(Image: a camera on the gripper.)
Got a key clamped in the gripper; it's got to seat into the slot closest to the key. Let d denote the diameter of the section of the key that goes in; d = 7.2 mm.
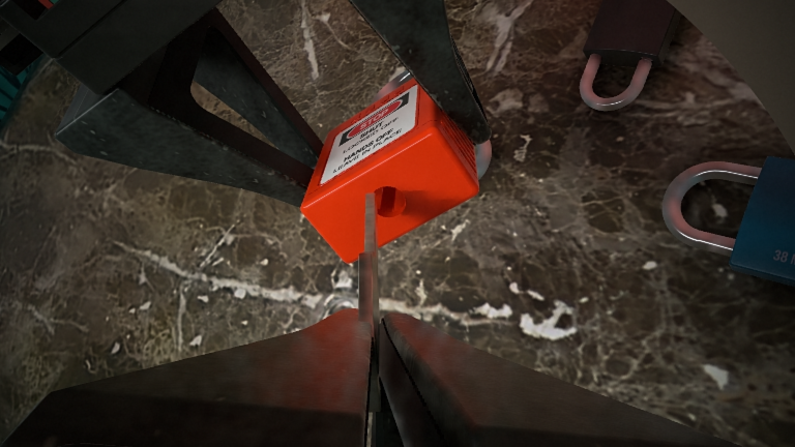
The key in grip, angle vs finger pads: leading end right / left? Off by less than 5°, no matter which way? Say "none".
none
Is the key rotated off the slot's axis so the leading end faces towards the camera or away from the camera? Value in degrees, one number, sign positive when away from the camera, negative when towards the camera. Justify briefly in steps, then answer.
If it were straight, the key would be seen about 30° from end-on
It's seen about 29° from end-on
Its tail end leans 30 - 29 = 1° towards the camera, so its leading end points away from the camera
Final answer: +1
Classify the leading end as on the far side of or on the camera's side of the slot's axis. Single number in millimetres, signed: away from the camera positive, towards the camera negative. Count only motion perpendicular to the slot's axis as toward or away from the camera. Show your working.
Leading end at x=371, y=201, slot at x=387, y=202
Gap along the axis ≈ 3.5 mm
Pushed straight in, it lands at x=373, y=193
Its miss has a component of 6.1 px towards the camera
Scale that way ≈ 3.74 px/mm
Offset = 6.1 / 3.74 = 1.6 mm
Final answer: -1.6
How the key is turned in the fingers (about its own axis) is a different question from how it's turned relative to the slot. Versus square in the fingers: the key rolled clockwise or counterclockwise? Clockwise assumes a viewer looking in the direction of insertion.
counterclockwise
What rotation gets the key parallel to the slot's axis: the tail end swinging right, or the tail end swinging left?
left
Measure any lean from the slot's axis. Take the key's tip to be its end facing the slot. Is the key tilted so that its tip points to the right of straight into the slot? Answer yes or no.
no
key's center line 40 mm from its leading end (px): x=370, y=313
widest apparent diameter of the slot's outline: 36 px
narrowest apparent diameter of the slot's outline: 31 px
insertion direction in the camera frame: [0.05, -0.52, 0.85]
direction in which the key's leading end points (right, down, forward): [-0.03, -0.52, 0.86]
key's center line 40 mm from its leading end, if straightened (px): x=351, y=315
